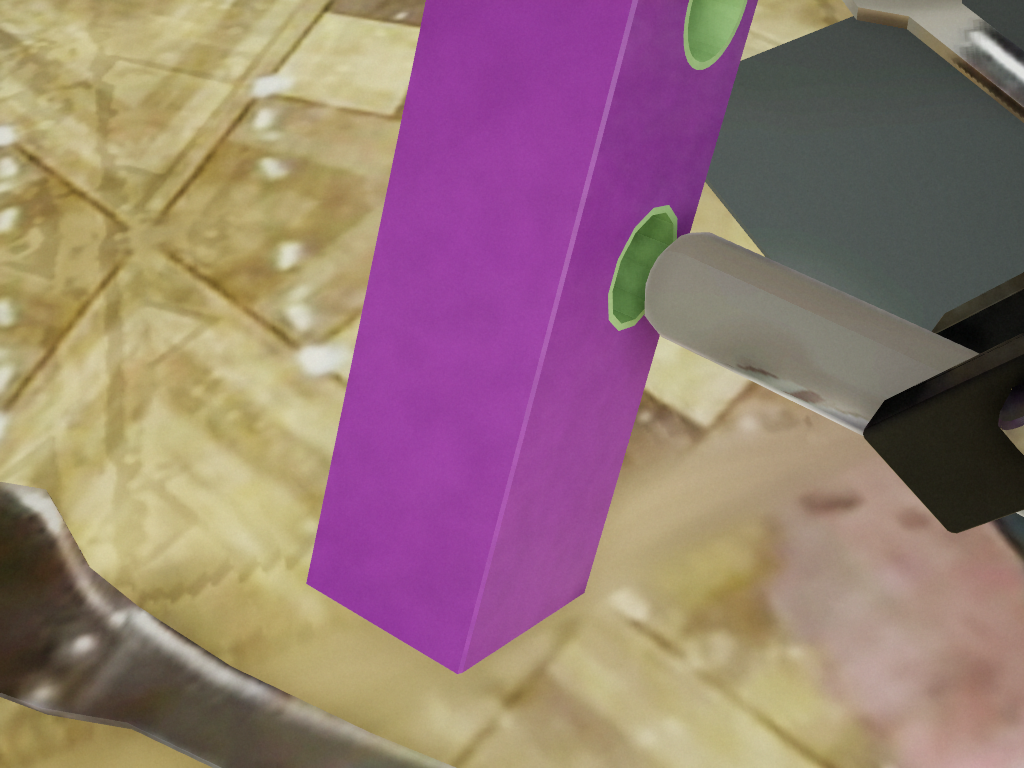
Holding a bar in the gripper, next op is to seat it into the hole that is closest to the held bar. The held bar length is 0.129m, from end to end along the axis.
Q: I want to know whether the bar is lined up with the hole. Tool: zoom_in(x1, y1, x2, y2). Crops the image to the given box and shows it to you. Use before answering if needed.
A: zoom_in(530, 0, 910, 380)
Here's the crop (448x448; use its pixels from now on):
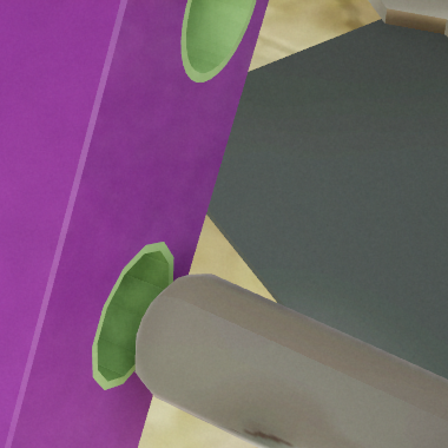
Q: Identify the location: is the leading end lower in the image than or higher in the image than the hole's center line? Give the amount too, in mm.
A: Higher, 1 mm
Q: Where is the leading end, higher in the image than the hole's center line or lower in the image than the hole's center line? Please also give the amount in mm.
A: Higher, 1 mm
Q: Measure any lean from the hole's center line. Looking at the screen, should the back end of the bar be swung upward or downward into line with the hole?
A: upward
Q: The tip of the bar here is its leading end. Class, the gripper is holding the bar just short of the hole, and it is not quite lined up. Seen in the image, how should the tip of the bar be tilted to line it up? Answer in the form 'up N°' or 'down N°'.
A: down 3.5°
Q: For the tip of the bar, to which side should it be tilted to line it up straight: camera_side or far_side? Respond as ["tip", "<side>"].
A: ["tip", "far_side"]
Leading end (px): (149, 318)
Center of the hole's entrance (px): (134, 316)
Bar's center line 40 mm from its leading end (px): (393, 436)
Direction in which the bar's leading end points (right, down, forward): [-0.81, -0.44, 0.39]
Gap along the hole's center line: 2 mm
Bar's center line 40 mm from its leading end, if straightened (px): (398, 420)
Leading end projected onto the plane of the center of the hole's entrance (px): (135, 313)
